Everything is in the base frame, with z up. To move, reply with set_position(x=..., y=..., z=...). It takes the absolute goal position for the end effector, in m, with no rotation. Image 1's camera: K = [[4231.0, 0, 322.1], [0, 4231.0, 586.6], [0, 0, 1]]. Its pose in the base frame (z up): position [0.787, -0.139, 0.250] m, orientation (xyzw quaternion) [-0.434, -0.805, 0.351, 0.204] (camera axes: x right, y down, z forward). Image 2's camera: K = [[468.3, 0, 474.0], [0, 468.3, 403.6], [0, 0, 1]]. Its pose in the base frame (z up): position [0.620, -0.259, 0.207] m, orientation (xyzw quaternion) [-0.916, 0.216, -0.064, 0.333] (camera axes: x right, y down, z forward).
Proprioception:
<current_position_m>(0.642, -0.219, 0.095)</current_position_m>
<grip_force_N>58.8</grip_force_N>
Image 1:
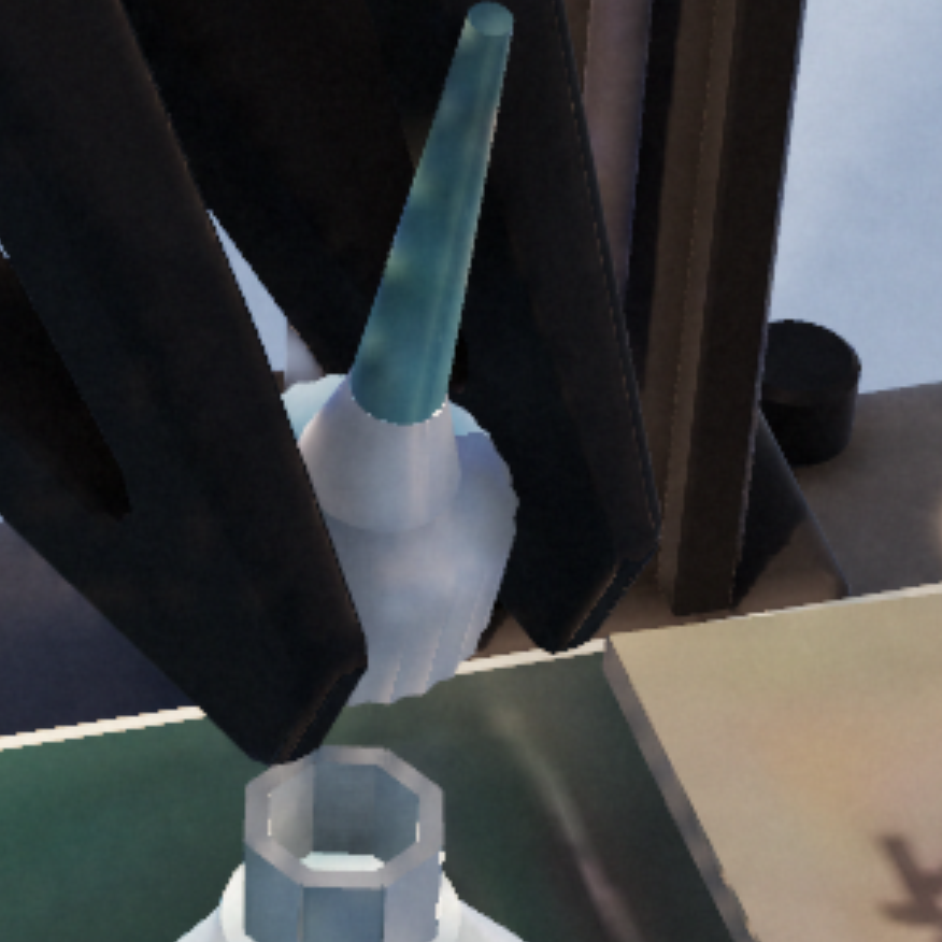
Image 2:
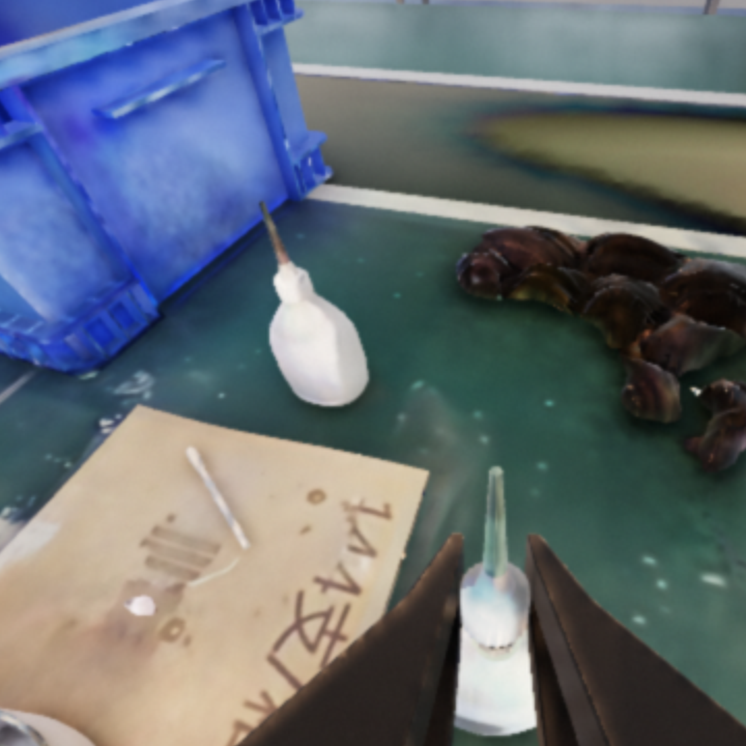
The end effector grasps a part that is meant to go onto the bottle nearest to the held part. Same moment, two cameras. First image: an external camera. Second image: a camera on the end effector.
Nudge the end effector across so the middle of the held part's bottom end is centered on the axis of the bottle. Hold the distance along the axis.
set_position(x=0.643, y=-0.218, z=0.095)
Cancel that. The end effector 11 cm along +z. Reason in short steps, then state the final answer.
Now at (0.642, -0.219, 0.095)
Move by (0.000, 0.000, 0.110)
x: 0.642 + 0.000 = 0.642
y: -0.219 + 0.000 = -0.219
z: 0.095 + 0.110 = 0.205
Final answer: set_position(x=0.642, y=-0.219, z=0.205)
